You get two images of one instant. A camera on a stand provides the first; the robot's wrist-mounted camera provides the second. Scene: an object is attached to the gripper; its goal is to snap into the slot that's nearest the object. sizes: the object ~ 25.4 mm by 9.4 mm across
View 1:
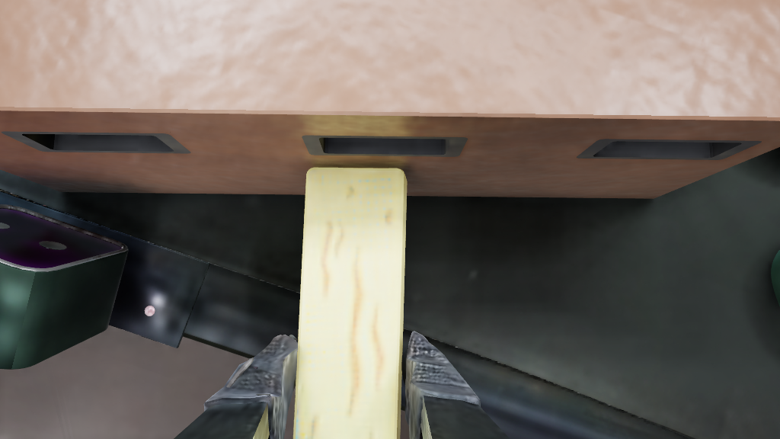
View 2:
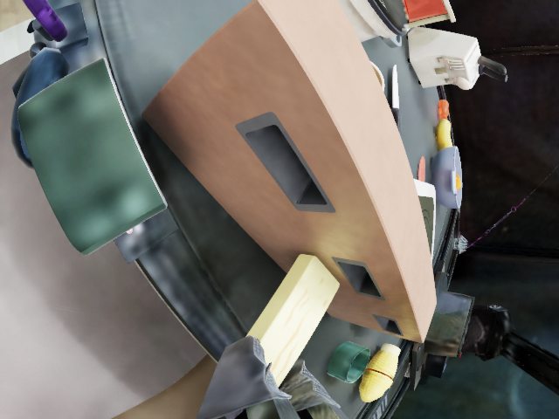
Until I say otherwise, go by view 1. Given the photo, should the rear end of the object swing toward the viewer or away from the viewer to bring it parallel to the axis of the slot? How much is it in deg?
1° toward
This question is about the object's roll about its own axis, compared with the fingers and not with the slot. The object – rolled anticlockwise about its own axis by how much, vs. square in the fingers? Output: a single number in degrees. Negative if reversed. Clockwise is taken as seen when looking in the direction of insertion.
8
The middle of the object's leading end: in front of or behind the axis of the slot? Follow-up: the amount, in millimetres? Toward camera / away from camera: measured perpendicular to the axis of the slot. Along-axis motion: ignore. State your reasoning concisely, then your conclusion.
View 1: leading end at (357, 171), slot at (384, 146)
View 2: leading end at (321, 268), slot at (360, 280)
Let g be the gap along the axis, d the offset away from view 1's camera, and s the offset to the right in view 1
s ≈ -6.5 mm
In view 1 it looks 6.4 mm out along the axis: 0.96 g + 0.27 d + 0.01 s = 6.4
In view 2 it looks -19.1 mm across the axis (right is positive): -0.89 d + 0.45 s = -19.1
Solving: g = 1.6 mm, d = 18.2 mm
Answer: 18.2 mm behind
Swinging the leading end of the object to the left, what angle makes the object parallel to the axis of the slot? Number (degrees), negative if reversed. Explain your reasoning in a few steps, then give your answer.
Leading end at (357, 171)
50 mm back along its center line: (350, 367)
If it were straight, that would be at (354, 367)
The difference has a component of 4.4 px to the left
At about 4.03 px/mm, that's 4.4 / 4.03 = 1.1 mm
Its rear end leans asin(1.1 / 50) = 1° that way, so its leading end points to the right
Answer: 1
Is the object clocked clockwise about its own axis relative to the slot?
No
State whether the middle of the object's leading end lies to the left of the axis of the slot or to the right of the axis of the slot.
Left
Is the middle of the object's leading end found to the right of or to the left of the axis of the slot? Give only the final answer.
Left
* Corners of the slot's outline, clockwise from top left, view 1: (318, 137), (451, 139), (444, 155), (324, 153)
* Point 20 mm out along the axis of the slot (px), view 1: (383, 232)
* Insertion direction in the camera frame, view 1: [0.01, -0.99, 0.15]
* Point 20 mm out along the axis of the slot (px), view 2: (342, 320)
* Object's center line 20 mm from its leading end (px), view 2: (300, 305)
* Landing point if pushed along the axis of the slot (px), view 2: (323, 266)
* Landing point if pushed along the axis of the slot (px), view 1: (357, 165)
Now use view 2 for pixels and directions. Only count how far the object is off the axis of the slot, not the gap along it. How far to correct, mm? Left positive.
-18.8 mm
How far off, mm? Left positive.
18.8 mm
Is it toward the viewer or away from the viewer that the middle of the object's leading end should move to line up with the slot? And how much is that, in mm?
3.9 mm toward
